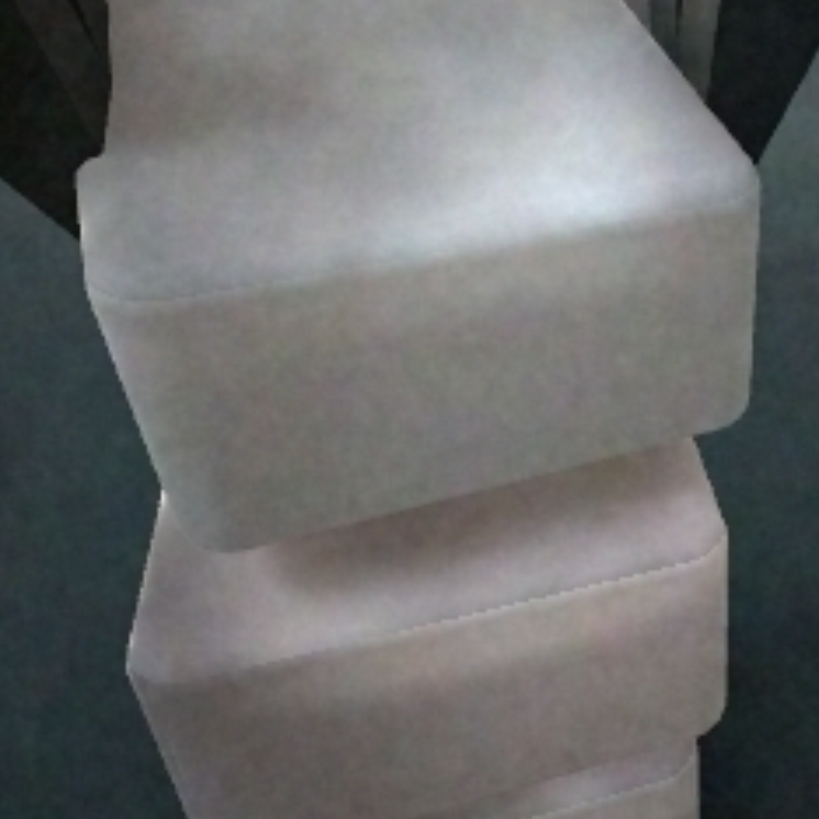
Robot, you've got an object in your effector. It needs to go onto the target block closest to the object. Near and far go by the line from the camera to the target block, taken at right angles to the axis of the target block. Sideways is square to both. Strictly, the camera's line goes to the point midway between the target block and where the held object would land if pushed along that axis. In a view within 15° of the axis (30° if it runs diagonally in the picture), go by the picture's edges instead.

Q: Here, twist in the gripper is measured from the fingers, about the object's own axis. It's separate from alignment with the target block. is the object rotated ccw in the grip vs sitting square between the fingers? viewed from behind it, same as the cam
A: yes

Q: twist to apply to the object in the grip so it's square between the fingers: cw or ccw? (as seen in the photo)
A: cw

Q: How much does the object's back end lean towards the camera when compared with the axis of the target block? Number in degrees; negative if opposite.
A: 6

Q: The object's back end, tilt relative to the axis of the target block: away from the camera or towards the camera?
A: Towards

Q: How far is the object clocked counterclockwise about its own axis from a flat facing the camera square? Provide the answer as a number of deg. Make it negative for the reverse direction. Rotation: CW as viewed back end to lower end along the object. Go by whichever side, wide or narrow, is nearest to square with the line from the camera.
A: 7

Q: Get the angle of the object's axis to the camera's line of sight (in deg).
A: 51°

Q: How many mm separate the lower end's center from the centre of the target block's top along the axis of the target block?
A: 7.9 mm

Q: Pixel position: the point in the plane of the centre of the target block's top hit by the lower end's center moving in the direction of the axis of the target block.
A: [447, 398]

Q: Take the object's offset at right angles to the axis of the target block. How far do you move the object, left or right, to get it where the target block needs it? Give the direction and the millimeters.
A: 1.6 mm left

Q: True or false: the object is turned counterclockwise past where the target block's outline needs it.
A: True

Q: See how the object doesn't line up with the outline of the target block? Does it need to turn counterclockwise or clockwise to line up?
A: clockwise

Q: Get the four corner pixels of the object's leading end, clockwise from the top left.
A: [134, 226], [596, 150], [763, 423], [186, 578]

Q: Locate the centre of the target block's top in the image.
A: [432, 440]

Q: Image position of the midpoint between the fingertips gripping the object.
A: [434, 271]

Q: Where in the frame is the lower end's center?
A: [434, 320]

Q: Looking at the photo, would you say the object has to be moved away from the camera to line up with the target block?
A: No

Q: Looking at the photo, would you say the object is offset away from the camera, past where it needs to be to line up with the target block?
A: Yes

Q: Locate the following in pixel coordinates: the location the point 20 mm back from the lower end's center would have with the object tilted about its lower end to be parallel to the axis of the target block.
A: [398, 85]
